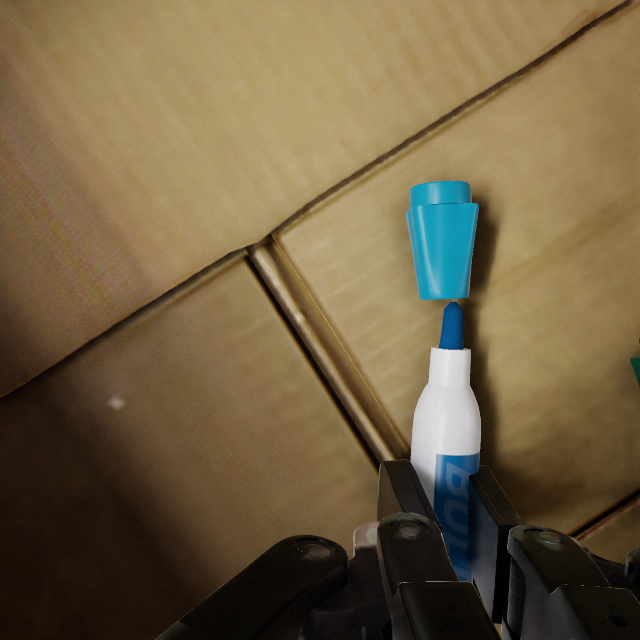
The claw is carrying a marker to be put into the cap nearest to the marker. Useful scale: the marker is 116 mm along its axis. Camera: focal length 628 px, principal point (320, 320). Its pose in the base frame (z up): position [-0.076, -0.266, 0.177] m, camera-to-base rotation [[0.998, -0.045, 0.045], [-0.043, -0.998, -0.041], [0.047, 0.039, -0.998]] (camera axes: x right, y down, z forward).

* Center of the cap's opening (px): (443, 298)
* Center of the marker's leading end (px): (453, 301)
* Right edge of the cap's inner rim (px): (466, 297)
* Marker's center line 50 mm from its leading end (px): (442, 494)
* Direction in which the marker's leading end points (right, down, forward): [0.05, -1.00, -0.05]
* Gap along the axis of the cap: 0.09 cm
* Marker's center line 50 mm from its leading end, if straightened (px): (460, 494)
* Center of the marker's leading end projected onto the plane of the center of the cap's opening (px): (453, 298)

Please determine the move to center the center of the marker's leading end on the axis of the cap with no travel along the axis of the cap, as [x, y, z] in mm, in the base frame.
[-2.7, 0.0, 0.9]

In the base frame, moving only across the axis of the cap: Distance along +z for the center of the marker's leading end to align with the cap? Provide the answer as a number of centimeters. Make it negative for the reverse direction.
+0.09
